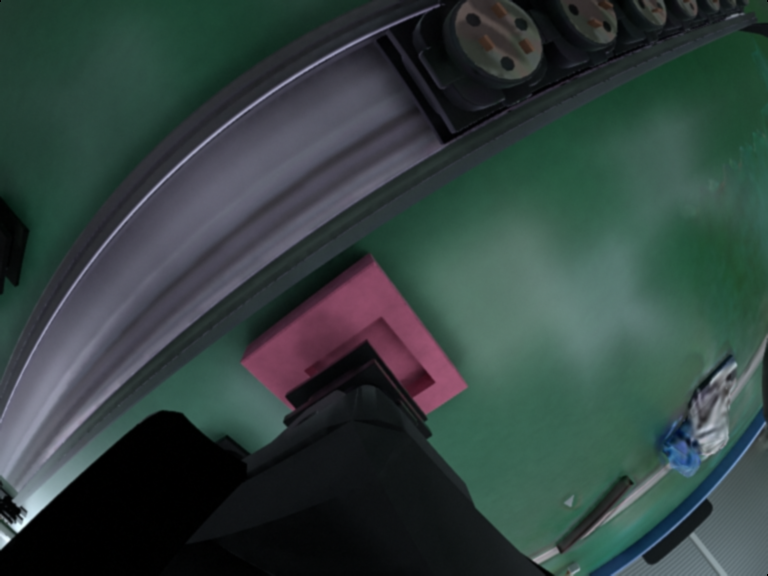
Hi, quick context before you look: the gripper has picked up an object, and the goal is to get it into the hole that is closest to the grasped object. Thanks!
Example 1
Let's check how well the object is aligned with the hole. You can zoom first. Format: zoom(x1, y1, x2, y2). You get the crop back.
zoom(200, 200, 530, 530)
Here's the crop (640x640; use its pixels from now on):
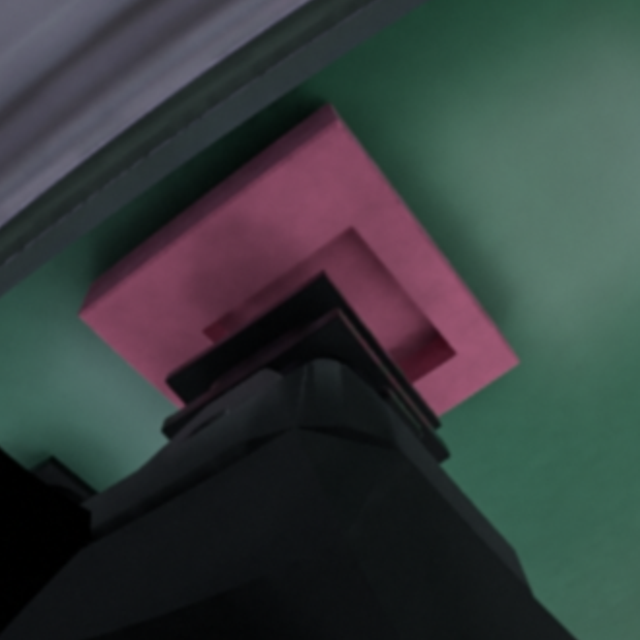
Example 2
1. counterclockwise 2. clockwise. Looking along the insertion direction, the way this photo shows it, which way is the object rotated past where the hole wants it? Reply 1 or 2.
2
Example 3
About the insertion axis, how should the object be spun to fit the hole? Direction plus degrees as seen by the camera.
CCW 2.0°
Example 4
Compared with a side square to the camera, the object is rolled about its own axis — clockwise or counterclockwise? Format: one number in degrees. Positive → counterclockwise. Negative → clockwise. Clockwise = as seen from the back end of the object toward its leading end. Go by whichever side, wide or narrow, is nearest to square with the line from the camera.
+34.0
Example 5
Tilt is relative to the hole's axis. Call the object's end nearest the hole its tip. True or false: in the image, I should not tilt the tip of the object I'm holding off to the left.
False
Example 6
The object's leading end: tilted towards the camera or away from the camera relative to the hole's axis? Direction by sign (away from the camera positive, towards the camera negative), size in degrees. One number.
+11.2
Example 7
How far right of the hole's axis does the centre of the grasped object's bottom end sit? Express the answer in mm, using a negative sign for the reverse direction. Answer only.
-8
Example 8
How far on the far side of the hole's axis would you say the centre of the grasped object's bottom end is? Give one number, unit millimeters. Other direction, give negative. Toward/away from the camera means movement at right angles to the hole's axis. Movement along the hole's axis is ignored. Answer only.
+1
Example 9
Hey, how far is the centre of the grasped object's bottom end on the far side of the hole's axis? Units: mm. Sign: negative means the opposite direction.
+1
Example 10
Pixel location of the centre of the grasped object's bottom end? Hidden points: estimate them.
[305, 399]
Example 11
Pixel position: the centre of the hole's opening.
[334, 345]
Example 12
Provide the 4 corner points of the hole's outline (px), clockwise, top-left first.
[200, 331], [351, 224], [457, 353], [320, 441]
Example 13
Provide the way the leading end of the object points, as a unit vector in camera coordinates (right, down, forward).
[-0.10, -0.15, 0.98]
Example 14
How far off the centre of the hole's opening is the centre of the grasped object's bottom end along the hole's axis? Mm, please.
17 mm
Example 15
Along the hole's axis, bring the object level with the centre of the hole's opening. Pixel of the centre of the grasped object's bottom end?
[299, 353]
